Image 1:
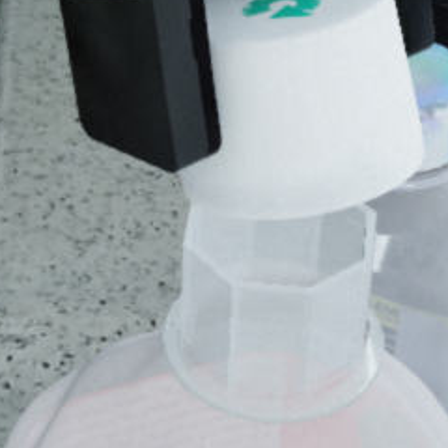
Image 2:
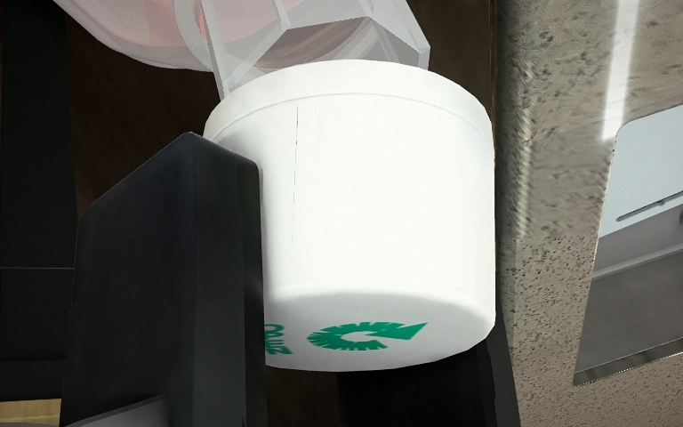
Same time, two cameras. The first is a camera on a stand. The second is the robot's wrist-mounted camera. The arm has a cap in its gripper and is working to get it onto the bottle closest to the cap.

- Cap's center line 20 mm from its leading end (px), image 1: (278, 28)
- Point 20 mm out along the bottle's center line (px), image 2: (374, 217)
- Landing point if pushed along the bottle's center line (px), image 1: (297, 227)
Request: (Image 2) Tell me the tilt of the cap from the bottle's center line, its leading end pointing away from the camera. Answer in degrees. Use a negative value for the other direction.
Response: -10
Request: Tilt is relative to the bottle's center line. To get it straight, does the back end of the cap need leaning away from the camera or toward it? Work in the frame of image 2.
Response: Toward the camera
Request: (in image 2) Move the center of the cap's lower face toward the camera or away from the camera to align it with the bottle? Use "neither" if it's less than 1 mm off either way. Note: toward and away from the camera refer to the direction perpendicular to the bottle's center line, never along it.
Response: Away
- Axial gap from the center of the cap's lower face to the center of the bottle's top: 10.4 mm
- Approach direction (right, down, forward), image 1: [-0.03, 0.77, 0.63]
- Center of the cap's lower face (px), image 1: (302, 168)
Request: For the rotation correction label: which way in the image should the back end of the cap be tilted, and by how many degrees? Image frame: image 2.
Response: Right, 17°
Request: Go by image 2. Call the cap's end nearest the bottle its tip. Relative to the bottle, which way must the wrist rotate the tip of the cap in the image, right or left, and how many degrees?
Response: Left, 17 degrees
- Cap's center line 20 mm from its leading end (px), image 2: (350, 308)
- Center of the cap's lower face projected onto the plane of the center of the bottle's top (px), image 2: (324, 85)
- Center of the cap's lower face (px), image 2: (347, 143)
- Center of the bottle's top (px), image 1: (281, 228)
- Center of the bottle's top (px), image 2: (329, 97)
